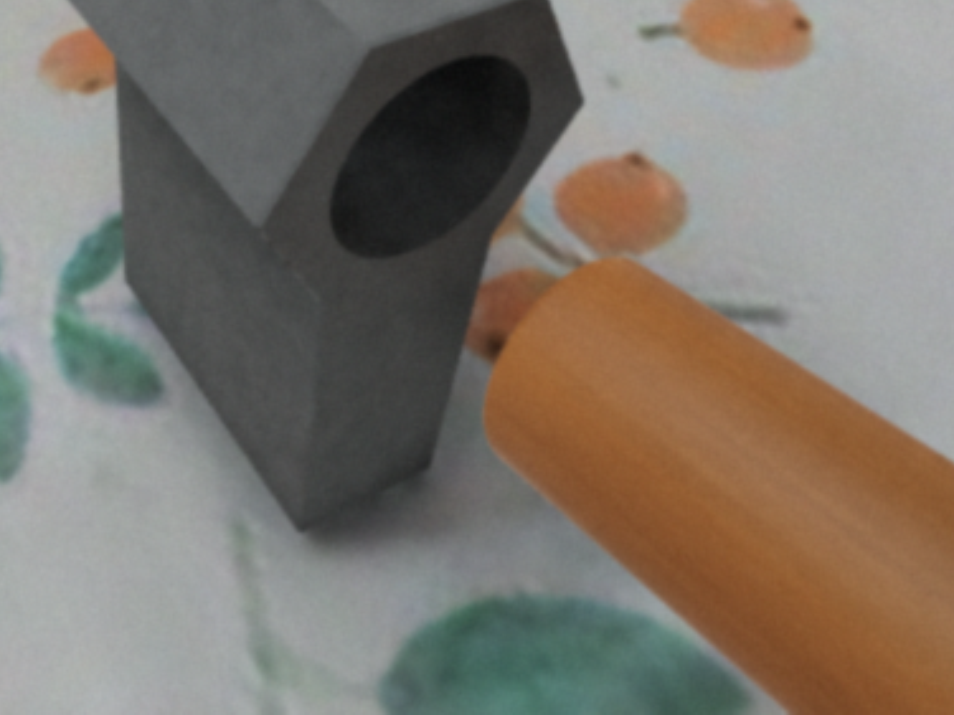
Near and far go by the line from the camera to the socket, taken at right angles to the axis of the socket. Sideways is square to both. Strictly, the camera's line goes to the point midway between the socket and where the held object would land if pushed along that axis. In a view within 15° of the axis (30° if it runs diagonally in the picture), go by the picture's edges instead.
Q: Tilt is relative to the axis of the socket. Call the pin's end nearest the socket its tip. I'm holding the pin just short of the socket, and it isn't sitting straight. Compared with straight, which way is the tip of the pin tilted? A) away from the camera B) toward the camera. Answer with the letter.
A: A
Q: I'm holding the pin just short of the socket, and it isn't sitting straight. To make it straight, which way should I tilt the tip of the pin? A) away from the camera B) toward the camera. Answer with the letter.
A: B
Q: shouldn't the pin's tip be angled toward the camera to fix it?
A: yes
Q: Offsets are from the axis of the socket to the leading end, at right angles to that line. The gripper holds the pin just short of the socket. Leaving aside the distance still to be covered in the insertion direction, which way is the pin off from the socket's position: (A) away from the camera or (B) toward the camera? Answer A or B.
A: A
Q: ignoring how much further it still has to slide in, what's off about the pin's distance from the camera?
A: it's too far
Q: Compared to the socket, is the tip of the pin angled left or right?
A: Left.
